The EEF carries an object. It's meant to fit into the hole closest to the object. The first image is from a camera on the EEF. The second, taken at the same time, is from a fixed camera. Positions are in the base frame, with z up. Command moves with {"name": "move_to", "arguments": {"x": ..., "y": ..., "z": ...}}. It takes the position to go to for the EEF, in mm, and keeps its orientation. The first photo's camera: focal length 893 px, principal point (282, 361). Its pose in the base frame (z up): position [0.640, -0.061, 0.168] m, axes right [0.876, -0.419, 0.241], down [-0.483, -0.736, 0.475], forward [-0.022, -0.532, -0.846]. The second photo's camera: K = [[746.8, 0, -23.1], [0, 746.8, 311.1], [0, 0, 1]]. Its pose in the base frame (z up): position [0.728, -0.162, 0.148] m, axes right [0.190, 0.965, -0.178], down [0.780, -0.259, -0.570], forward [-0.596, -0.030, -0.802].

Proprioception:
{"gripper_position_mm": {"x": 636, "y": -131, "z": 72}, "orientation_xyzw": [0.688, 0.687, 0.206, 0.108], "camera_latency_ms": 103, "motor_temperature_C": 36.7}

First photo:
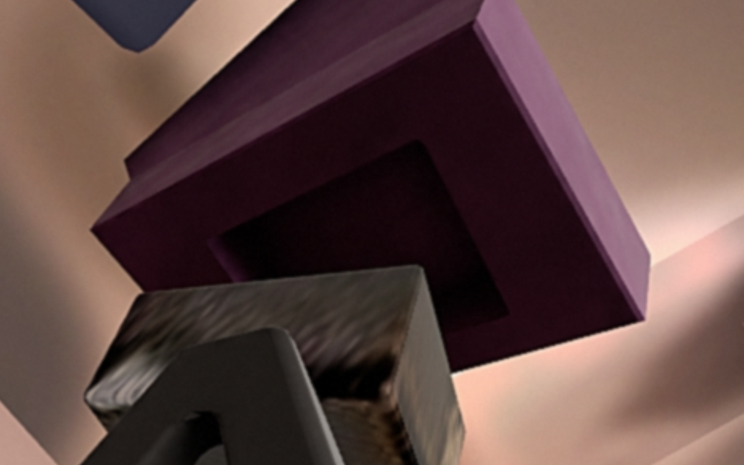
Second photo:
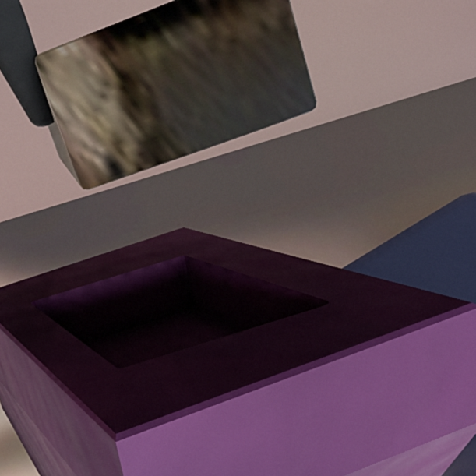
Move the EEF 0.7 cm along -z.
{"name": "move_to", "arguments": {"x": 636, "y": -131, "z": 65}}
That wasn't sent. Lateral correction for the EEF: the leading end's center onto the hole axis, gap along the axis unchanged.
{"name": "move_to", "arguments": {"x": 634, "y": -137, "z": 70}}
